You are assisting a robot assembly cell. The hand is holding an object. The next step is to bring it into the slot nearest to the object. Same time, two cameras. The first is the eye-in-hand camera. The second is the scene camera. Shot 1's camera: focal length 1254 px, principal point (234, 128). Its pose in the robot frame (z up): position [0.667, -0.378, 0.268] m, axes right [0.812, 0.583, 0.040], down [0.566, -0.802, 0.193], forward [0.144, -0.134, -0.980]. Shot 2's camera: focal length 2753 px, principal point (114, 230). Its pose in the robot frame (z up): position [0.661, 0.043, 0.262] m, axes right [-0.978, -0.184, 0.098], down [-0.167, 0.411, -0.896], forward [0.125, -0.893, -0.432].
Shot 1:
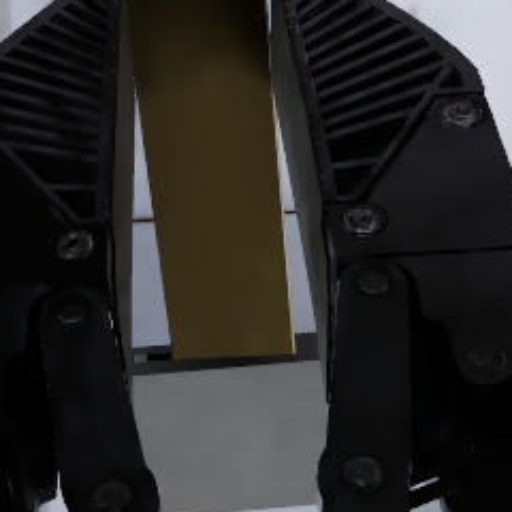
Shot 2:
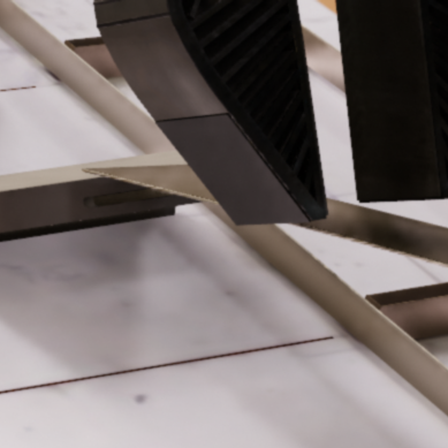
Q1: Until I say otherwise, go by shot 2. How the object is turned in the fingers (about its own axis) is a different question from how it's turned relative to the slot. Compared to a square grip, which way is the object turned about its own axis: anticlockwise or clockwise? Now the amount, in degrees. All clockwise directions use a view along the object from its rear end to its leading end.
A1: clockwise, 5°
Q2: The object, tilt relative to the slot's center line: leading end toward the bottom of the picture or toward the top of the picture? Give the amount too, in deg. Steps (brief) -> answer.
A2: Leading end at (134, 168)
50 mm back along its center line: (278, 205)
If it were straight, that would be at (270, 169)
The difference has a component of 36.0 px toward the bottom of the picture
At about 5.53 px/mm, that's 36.0 / 5.53 = 6.5 mm
Its rear end leans asin(6.5 / 50) = 7° that way, so its leading end points toward the top of the picture
=> up, 7°
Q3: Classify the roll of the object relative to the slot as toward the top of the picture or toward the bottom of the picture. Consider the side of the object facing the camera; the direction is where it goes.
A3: up
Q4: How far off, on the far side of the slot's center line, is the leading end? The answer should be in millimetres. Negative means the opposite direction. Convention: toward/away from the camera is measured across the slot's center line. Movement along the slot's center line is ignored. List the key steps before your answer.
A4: Shot 2: leading end at (134, 168), slot at (148, 193)
Shot 1: leading end at (234, 355), slot at (208, 352)
Let g be the gap along the axis, d the offset away from shot 2's camera, and s the offset downward in shot 2
s ≈ -5.0 mm
In shot 2 it looks -2.9 mm out along the axis: 0.5 g + 0.87 d + 0.01 s = -2.9
In shot 1 it looks -1.0 mm out along the axis: 0.71 g + 0.11 d + 0.7 s = -1.0
Solving: g = 4.4 mm, d = -5.8 mm
=> -5.8
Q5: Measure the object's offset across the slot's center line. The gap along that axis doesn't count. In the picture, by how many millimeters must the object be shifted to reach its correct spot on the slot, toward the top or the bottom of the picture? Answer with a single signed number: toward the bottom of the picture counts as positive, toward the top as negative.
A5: +5.0 mm
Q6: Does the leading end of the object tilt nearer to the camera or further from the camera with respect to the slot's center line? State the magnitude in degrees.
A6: nearer, 2°
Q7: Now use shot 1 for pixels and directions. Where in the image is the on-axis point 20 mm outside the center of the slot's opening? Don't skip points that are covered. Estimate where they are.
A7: (201, 277)
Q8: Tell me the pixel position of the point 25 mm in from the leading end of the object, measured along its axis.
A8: (222, 246)
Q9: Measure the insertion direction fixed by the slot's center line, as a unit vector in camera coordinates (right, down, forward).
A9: [0.05, 0.82, 0.57]
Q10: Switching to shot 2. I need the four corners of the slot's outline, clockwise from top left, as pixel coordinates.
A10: (93, 197), (200, 181), (201, 190), (94, 206)
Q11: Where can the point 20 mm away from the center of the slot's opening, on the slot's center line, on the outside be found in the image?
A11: (199, 195)
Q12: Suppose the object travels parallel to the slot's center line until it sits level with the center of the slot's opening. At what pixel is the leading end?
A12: (122, 168)
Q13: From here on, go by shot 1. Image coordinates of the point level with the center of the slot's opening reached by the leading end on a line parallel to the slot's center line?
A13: (235, 371)
